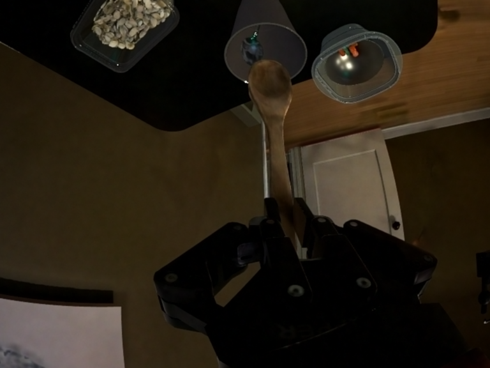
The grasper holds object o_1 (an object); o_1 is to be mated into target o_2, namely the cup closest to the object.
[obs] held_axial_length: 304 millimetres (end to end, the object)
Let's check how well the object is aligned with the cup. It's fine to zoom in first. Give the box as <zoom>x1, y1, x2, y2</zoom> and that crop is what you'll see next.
<zoom>180, 0, 350, 170</zoom>
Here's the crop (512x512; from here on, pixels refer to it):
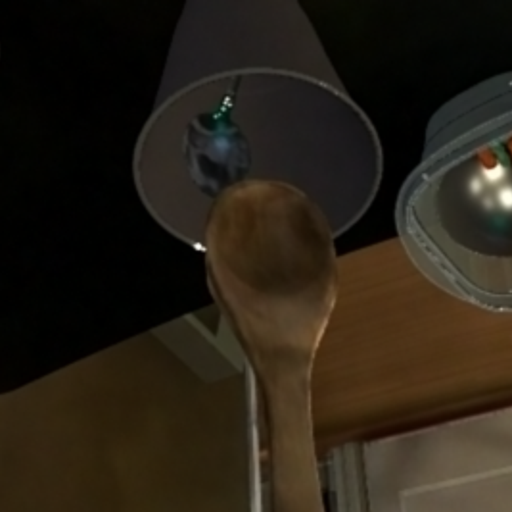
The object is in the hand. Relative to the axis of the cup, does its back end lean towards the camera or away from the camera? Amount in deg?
Towards, 2°
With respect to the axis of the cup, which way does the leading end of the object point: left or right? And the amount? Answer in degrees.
Left, 1°
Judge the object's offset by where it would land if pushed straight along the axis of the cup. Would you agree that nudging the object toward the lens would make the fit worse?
No
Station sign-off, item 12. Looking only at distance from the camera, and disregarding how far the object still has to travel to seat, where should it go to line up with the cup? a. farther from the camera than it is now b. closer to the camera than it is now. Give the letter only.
b
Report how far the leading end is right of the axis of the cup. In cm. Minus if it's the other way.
0.1
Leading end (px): (262, 185)
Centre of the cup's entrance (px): (259, 175)
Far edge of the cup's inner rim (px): (267, 256)
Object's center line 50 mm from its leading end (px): (273, 270)
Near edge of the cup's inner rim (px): (247, 74)
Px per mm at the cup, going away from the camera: 1.9
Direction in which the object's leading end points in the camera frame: [-0.01, -0.93, 0.38]
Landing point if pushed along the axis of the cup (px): (262, 183)
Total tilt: 2°
